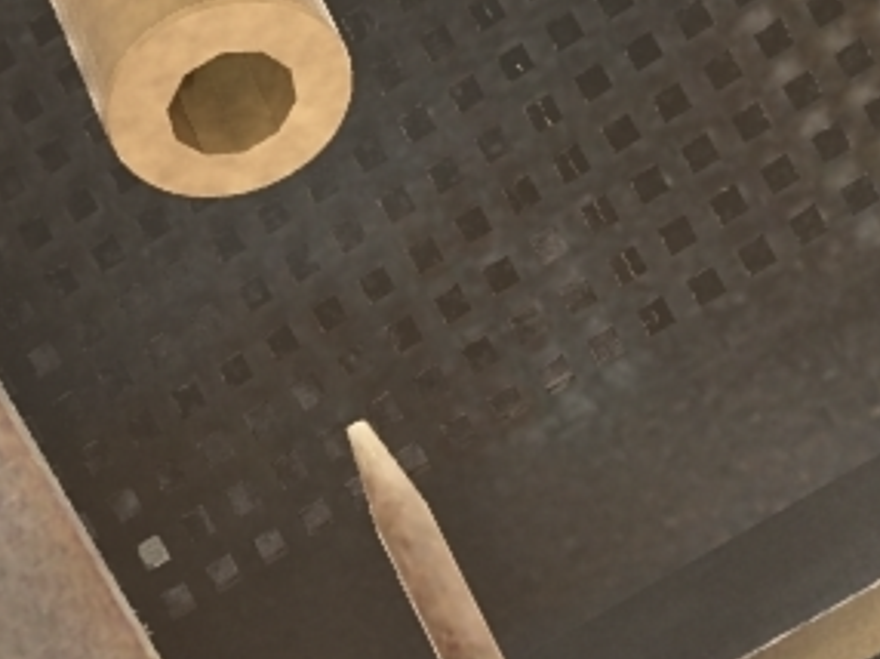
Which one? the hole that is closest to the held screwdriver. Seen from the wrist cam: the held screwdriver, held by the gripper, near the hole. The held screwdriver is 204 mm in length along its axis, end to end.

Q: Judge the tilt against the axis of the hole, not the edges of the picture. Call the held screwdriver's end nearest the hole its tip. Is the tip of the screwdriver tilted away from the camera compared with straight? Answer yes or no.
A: no

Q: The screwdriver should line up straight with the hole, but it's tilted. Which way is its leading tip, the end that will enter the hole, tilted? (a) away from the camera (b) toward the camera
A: b

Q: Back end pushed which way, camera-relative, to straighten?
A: Toward the camera.

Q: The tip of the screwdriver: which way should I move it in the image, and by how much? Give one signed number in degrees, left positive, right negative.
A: -1.7°

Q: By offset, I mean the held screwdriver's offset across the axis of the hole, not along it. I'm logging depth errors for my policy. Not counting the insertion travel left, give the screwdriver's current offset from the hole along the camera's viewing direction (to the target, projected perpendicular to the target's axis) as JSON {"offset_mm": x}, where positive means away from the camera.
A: {"offset_mm": 7.7}
